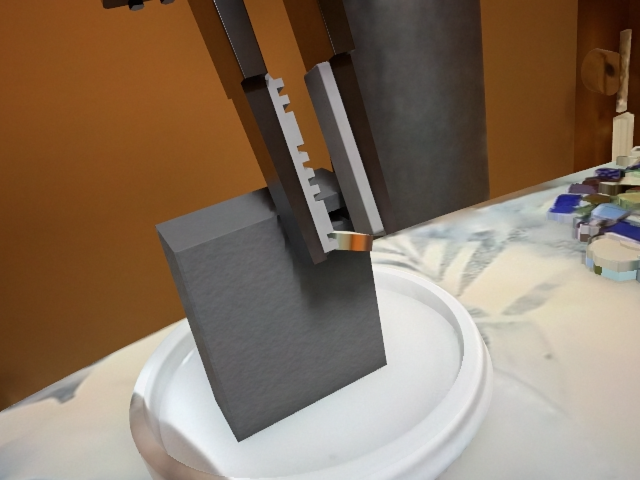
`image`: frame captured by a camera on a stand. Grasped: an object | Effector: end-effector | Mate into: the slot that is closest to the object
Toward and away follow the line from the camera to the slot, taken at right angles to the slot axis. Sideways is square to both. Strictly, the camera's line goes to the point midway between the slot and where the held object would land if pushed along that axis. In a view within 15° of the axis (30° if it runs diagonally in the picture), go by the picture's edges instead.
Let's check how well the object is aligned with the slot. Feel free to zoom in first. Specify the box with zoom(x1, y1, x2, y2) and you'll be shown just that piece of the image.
zoom(280, 180, 390, 290)
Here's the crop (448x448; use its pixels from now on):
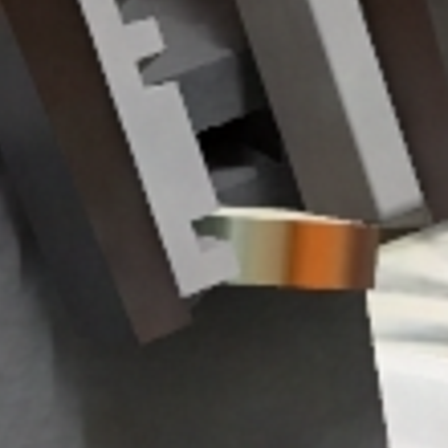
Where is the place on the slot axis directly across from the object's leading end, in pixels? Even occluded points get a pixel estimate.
[229, 182]
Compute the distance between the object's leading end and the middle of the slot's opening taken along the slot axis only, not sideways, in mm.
4.0 mm
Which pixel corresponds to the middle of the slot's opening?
[200, 165]
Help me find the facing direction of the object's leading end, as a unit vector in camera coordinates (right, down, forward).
[-0.33, -0.08, 0.94]
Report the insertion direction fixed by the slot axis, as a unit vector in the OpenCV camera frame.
[-0.47, -0.32, 0.83]
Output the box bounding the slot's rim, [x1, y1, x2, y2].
[114, 103, 283, 227]
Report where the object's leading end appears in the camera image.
[207, 235]
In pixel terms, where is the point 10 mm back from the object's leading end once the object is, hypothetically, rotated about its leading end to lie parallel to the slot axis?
[284, 284]
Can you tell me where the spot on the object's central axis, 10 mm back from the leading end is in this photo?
[264, 247]
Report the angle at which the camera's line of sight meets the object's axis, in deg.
21°
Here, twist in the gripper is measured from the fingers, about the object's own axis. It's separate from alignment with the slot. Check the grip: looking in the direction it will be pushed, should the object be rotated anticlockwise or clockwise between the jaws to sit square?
It should be rotated anticlockwise between the jaws.
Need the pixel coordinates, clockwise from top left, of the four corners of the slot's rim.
[114, 164], [273, 103], [283, 165], [127, 227]
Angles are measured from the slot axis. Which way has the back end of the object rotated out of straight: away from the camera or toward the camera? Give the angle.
Toward the camera, 15°
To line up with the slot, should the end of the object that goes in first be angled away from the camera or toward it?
toward
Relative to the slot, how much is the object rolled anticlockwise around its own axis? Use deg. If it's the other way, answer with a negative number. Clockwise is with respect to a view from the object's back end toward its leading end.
-23
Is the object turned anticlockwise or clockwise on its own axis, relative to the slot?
clockwise
